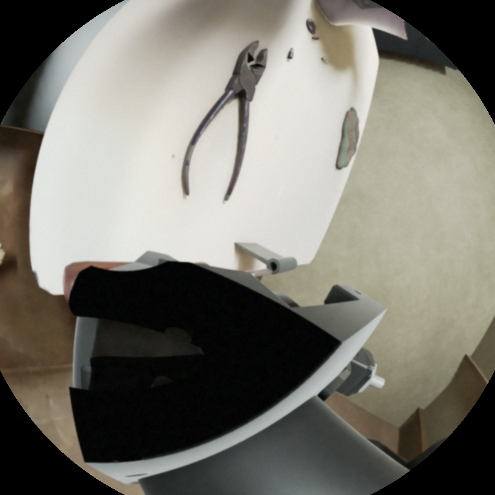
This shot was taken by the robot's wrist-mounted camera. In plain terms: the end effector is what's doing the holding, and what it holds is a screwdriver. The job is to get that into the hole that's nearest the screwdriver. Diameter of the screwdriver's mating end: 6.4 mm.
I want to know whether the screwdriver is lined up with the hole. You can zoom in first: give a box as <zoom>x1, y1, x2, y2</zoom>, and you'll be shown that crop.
<zoom>220, 220, 320, 320</zoom>
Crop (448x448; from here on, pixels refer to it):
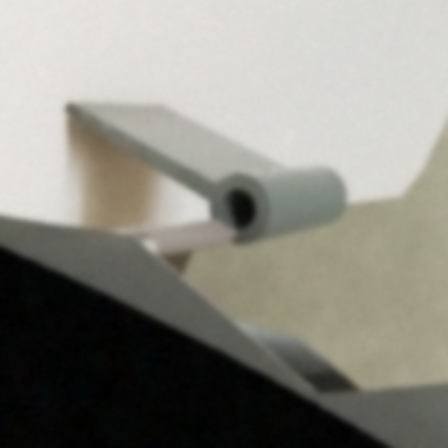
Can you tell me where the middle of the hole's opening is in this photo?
(238,208)
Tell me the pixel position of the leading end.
(234,232)
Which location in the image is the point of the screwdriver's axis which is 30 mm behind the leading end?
(168,239)
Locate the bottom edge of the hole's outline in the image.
(242,229)
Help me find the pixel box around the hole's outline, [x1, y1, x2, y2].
[221, 188, 256, 229]
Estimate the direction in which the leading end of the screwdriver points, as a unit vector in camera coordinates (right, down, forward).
[0.59, 0.05, 0.81]
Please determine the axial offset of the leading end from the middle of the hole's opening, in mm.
0.1 mm
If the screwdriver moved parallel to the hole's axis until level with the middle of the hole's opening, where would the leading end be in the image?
(234,232)
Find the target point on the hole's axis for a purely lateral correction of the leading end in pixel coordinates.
(238,208)
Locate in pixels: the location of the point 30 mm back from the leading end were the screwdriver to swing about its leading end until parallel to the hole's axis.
(165,246)
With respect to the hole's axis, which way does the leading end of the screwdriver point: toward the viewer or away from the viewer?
away
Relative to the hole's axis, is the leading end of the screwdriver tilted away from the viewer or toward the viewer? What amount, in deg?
away, 2°
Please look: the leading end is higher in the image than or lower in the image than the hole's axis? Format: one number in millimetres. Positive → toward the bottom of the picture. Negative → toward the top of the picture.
5.6
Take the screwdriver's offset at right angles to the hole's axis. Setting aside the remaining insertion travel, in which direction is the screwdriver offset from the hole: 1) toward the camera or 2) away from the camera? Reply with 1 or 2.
2
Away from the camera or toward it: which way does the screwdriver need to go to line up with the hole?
toward
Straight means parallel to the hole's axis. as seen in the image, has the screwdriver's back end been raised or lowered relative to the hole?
it's been raised.
